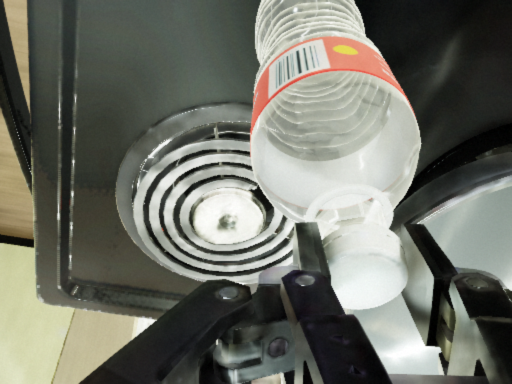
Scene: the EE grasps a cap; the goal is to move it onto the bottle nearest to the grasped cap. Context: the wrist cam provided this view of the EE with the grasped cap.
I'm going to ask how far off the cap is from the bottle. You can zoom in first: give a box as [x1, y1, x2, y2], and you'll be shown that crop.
[290, 180, 440, 330]
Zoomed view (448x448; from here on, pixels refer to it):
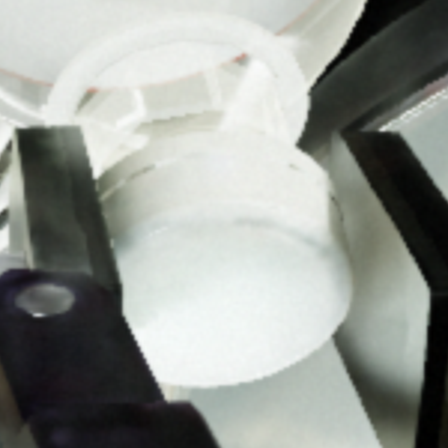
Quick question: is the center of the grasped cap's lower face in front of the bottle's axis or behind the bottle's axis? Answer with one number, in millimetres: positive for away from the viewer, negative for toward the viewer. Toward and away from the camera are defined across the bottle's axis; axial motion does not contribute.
6
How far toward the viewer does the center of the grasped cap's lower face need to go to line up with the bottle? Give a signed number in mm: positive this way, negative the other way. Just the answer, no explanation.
6
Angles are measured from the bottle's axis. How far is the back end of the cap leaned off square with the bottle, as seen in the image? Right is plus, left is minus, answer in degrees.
-2°
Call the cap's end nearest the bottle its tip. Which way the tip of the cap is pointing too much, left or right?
It points too much to the right.
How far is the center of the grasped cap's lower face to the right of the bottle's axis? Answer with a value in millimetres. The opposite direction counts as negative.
0
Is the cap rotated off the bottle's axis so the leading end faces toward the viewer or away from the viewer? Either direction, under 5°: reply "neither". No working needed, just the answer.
neither
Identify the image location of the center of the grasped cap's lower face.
[203, 224]
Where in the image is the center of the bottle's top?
[188, 180]
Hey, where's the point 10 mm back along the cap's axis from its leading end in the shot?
[217, 296]
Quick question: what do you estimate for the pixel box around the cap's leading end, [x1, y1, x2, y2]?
[72, 128, 337, 311]
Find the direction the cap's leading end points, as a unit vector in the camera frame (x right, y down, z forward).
[0.01, -0.63, 0.77]
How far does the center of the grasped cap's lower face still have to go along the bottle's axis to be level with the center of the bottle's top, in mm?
1 mm
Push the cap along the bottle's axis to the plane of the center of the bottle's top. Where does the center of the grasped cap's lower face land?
[200, 214]
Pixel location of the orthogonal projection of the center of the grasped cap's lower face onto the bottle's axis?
[190, 190]
